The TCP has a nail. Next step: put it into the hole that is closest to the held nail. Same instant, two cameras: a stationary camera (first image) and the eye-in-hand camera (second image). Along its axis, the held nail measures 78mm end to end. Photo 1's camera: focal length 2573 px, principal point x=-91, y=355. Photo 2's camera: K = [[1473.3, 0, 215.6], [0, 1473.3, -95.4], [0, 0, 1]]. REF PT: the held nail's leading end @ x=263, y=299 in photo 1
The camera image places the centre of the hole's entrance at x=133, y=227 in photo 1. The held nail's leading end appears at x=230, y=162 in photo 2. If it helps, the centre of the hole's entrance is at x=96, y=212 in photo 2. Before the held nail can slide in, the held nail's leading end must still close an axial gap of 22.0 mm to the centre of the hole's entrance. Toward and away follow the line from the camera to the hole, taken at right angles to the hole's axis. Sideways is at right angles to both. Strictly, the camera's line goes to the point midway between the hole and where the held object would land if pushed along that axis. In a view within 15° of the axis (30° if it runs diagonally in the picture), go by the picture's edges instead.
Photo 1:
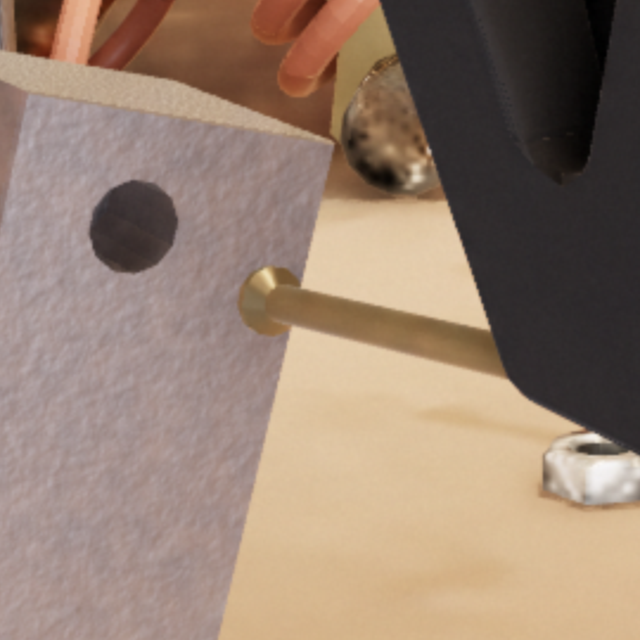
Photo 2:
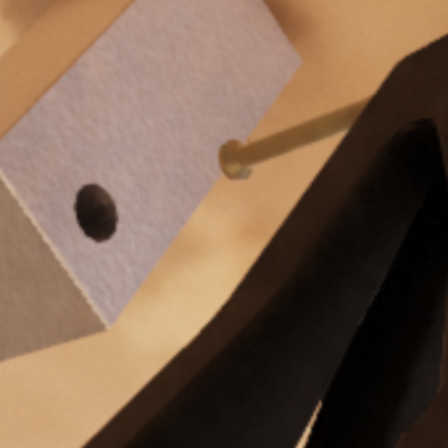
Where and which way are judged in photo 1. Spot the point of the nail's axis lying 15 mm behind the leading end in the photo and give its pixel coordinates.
x=389, y=328

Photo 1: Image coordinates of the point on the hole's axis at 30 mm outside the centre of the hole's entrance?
x=317, y=324

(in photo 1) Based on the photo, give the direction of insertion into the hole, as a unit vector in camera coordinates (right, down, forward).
[-0.32, -0.25, 0.91]

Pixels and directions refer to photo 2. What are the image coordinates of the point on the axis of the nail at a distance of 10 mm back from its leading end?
x=290, y=139

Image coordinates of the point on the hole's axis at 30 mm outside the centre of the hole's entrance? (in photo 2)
x=284, y=144

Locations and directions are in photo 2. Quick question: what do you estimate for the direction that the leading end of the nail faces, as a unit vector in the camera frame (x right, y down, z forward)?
[-0.64, 0.36, 0.68]

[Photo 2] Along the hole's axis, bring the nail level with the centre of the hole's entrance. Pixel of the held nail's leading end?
x=96, y=210

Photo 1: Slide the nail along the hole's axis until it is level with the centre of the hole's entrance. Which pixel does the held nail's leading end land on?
x=134, y=230

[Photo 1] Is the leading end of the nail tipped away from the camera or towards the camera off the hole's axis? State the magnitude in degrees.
1.3 deg towards

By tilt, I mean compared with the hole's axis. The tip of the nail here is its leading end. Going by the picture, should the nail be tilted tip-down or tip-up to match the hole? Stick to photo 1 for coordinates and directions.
tip-up

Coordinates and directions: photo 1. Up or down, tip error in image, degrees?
Down 7.8°

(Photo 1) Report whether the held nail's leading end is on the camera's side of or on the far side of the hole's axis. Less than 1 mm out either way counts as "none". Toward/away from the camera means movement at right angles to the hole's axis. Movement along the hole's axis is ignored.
none
